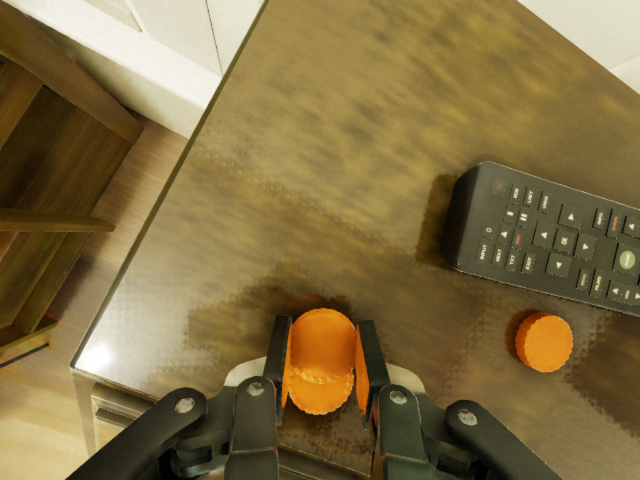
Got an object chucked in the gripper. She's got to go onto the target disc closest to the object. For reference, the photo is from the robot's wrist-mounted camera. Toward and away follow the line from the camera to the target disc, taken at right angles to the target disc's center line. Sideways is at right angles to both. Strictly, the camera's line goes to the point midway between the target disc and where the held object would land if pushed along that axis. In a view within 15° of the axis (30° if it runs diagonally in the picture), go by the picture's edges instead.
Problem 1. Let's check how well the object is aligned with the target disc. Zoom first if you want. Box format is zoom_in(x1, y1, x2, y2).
zoom_in(220, 180, 520, 480)
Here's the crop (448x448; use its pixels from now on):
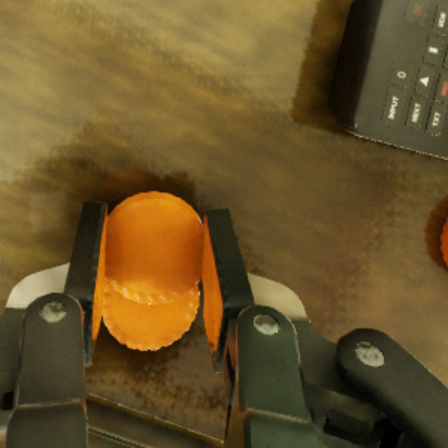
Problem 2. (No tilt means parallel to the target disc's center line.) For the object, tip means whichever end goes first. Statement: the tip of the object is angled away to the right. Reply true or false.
true
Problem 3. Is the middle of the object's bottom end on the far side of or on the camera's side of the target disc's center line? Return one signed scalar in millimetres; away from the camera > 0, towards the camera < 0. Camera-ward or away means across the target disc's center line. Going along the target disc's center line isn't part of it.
-19.8
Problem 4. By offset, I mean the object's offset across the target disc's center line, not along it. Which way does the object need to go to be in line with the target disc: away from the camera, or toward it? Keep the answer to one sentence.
It needs to go away from the camera.
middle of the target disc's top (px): (151, 301)
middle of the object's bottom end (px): (153, 242)
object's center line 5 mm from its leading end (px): (153, 249)
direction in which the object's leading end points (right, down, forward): [0.00, -0.09, 1.00]
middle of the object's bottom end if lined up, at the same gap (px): (155, 311)
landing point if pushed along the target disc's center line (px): (149, 235)
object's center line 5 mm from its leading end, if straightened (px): (156, 248)
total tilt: 11°
